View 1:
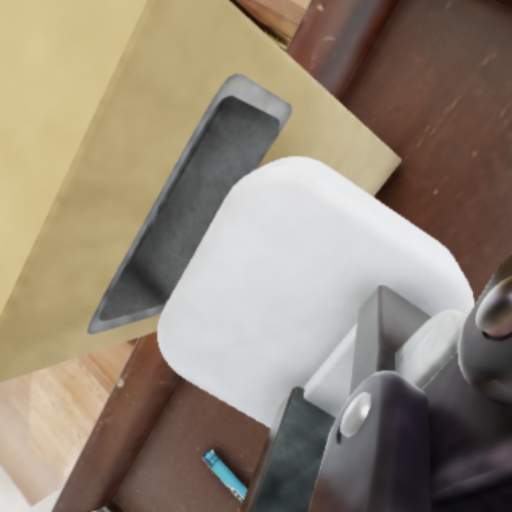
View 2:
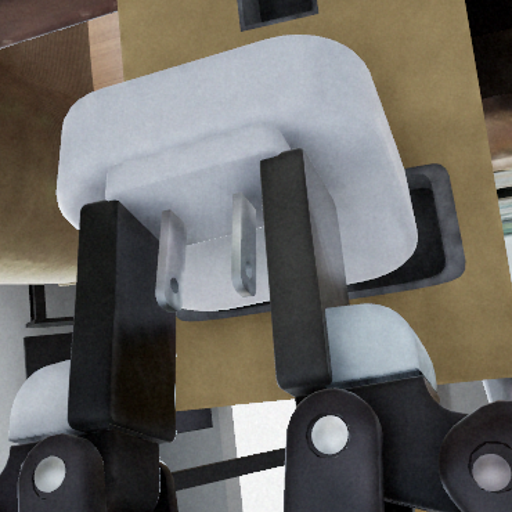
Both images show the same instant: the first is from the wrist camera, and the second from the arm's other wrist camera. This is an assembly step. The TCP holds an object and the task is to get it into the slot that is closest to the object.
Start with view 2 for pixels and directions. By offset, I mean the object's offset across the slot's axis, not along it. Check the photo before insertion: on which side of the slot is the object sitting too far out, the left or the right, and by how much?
The left, 0.6 mm
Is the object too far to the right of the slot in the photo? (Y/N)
N
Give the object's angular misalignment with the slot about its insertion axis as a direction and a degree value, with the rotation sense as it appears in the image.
anticlockwise 2 deg
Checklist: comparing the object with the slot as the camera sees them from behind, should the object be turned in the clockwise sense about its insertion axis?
Yes
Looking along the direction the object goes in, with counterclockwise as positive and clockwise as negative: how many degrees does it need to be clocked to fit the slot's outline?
-2°
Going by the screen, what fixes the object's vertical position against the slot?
Bring it higher
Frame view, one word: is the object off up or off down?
down
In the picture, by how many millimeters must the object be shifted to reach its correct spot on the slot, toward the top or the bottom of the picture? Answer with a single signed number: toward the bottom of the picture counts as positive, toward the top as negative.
-3.7 mm
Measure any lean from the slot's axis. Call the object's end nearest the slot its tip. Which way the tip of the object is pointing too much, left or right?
It points too much to the right.
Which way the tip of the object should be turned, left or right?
It should be turned to the left.
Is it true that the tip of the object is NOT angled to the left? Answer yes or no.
yes
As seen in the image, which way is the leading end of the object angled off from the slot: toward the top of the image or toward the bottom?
bottom
